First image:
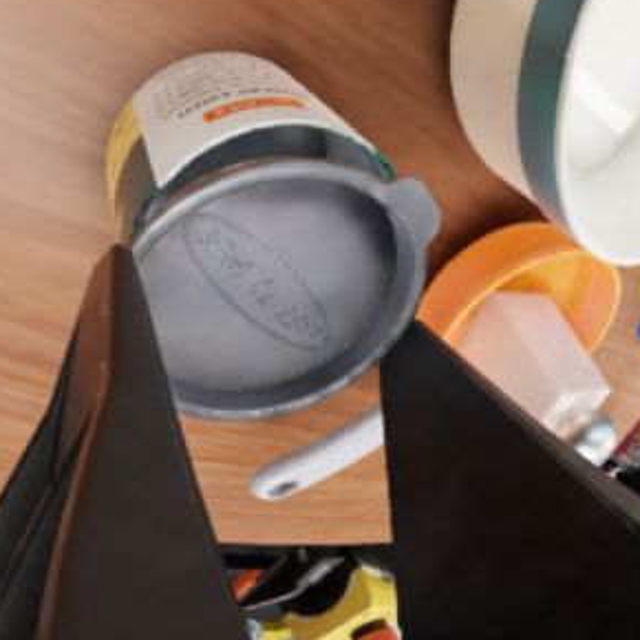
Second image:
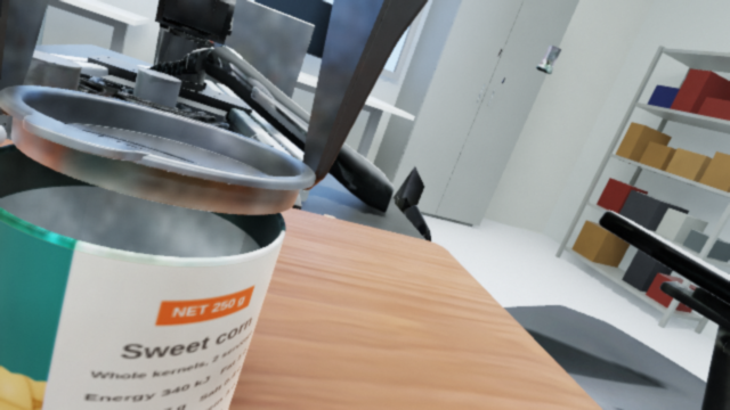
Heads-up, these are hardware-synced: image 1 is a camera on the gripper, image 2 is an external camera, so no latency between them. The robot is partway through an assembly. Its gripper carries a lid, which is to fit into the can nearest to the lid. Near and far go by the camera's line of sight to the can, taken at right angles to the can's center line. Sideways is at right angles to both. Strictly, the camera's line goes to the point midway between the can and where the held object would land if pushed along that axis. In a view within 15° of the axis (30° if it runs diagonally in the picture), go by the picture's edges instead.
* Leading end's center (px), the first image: (264, 287)
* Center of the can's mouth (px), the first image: (274, 263)
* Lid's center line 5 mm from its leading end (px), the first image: (271, 303)
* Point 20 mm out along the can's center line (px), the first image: (308, 320)
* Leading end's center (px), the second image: (169, 167)
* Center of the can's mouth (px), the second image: (150, 190)
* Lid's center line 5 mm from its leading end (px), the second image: (174, 146)
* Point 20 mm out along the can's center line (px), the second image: (170, 106)
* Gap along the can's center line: 5.5 mm
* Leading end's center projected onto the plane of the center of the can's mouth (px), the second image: (164, 188)
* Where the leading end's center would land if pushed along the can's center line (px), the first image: (256, 273)
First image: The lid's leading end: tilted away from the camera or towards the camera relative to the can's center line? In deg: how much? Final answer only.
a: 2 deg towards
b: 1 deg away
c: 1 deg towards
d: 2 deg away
a
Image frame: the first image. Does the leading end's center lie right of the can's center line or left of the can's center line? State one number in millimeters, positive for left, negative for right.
+4.2
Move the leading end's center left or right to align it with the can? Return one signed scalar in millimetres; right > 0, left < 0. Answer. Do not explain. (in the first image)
+4.2
